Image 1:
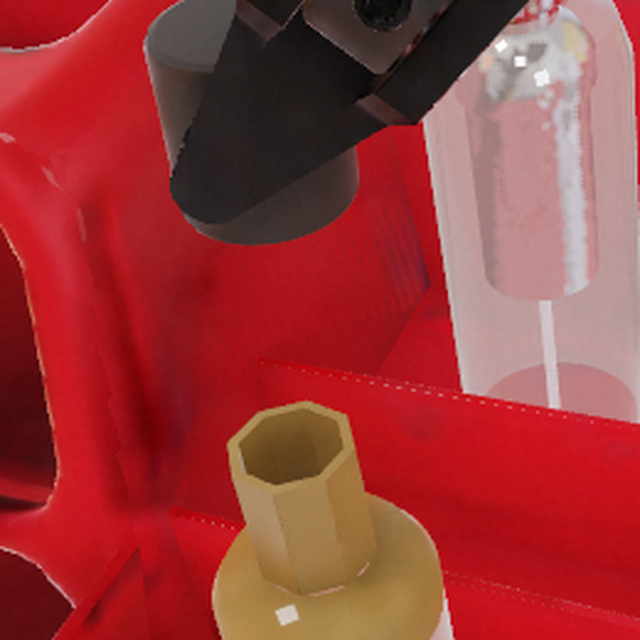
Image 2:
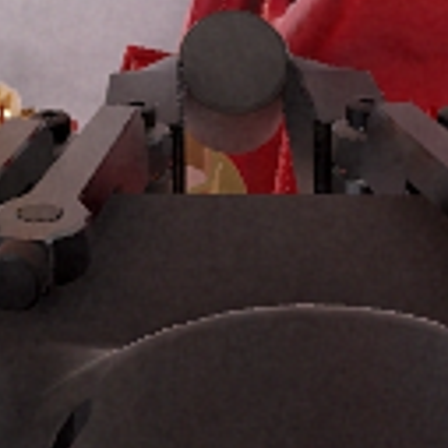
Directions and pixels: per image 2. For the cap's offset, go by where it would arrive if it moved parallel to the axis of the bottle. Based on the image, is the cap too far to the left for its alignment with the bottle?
No
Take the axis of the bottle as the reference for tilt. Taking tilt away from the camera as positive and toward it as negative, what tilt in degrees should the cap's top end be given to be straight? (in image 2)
+4°
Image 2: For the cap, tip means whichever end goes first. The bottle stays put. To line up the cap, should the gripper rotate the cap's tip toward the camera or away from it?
Rotate the tip 4° toward the camera.
